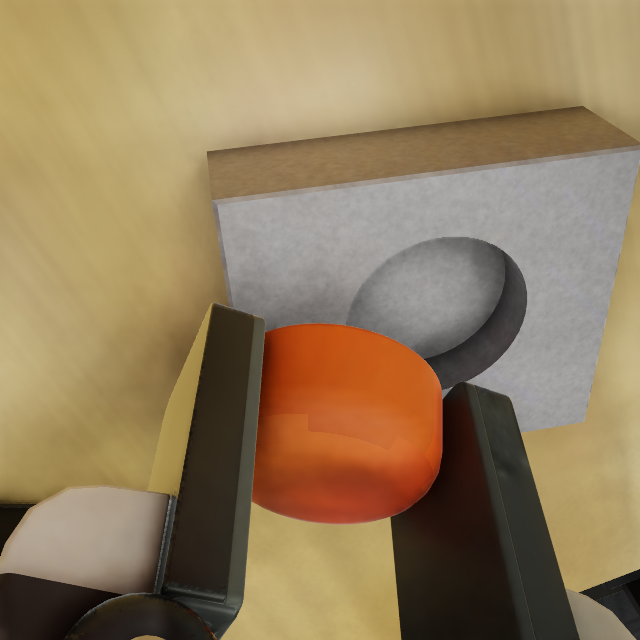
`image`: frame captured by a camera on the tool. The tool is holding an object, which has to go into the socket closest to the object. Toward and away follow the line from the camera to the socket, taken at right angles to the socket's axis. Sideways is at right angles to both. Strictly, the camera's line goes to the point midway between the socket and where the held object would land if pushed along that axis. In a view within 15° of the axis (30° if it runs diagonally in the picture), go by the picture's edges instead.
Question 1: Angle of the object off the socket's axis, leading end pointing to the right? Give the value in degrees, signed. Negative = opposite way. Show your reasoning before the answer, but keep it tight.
Leading end at (332, 388)
10 mm back along its center line: (324, 453)
If it were straight, that would be at (347, 439)
The difference has a component of 28.1 px to the left
At about 7.87 px/mm, that's 28.1 / 7.87 = 3.6 mm
Its rear end leans asin(3.6 / 10) = 21° that way, so its leading end points to the right
So: +21
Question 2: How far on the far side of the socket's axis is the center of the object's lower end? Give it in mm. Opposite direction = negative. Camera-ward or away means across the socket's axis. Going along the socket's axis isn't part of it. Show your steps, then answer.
Leading end at (332, 388), socket at (437, 320)
Gap along the axis ≈ 18.9 mm
Pushed straight in, it lands at (310, 312)
Its miss has a component of 56.9 px nearer to the camera
Scale that way ≈ 4.92 px/mm
Offset = 56.9 / 4.92 = 11.6 mm
So: -11.6
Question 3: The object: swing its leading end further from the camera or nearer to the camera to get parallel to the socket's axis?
further
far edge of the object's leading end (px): (368, 441)
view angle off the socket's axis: 39 degrees
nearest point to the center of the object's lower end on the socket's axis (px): (477, 393)
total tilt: 23 degrees
